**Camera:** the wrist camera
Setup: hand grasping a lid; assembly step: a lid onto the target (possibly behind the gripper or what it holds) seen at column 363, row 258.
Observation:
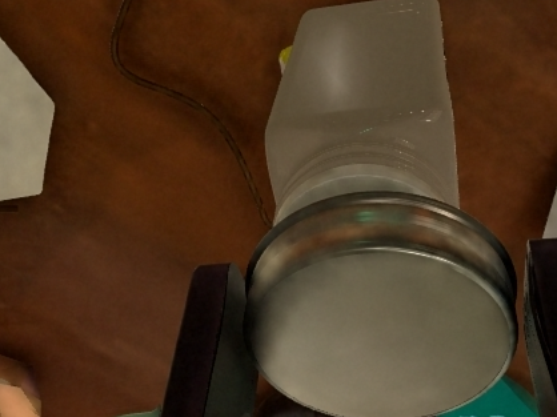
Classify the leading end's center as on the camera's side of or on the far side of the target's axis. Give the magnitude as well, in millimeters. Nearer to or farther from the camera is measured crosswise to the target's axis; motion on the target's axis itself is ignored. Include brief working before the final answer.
Leading end at x=379, y=293, target at x=363, y=258
Gap along the axis ≈ 28.0 mm
Pushed straight on, it lands at x=380, y=203
Its miss has a component of 55.5 px towards the camera
Scale that way ≈ 4.11 px/mm
Offset = 55.5 / 4.11 = 13.5 mm
Final answer: camera's side, 13.5 mm

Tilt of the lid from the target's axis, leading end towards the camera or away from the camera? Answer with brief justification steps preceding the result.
Leading end at x=379, y=293
10 mm back along its center line: x=378, y=340
If it were straight, that would be at x=378, y=334
The difference has a component of 6.5 px away from the camera
At about 4.79 px/mm, that's 6.5 / 4.79 = 1.4 mm
Its back end leans asin(1.4 / 10) = 8° that way, so its leading end points towards the camera
Final answer: towards

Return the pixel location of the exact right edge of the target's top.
x=459, y=261

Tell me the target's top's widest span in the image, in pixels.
190 px

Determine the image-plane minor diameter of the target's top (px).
151 px

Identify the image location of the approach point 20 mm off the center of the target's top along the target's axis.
x=360, y=322

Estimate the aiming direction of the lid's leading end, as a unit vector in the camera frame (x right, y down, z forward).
[0.06, -0.68, 0.73]

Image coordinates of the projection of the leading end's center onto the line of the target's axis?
x=359, y=352
